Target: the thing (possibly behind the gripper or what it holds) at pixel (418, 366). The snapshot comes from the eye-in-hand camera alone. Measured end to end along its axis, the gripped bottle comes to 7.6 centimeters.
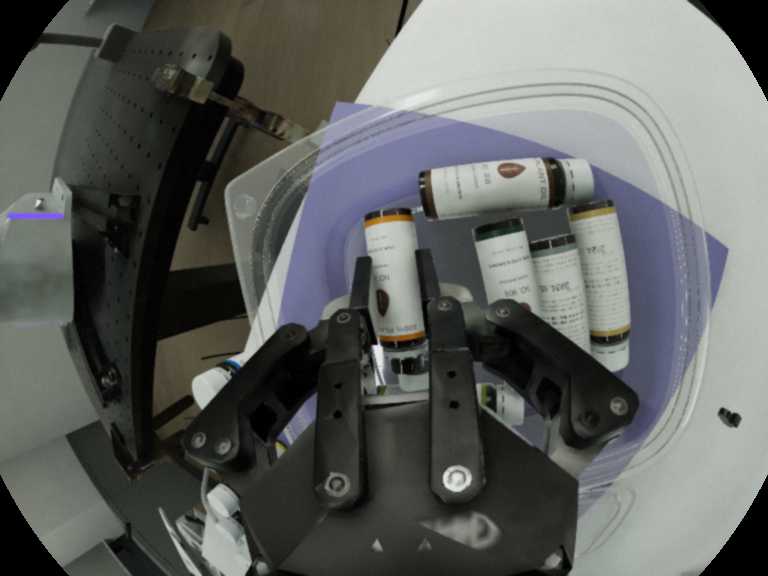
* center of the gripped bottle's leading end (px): (407, 368)
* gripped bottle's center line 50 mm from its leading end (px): (394, 266)
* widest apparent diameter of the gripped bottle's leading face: 33 px
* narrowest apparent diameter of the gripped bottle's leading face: 10 px
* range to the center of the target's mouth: 15.1 cm
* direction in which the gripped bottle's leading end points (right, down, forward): [0.13, 0.99, 0.03]
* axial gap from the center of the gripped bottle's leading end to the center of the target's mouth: 1.3 mm
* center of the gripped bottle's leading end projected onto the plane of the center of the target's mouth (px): (407, 371)
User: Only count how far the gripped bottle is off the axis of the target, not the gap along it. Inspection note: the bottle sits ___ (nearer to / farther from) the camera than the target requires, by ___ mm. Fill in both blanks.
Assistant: Nearer to, 4.6 mm
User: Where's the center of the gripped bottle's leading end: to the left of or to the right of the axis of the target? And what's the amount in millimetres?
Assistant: left, 5.8 mm
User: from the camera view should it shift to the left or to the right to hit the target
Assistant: to the right
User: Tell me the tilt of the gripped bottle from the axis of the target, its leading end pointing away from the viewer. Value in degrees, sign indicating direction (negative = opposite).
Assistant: -5
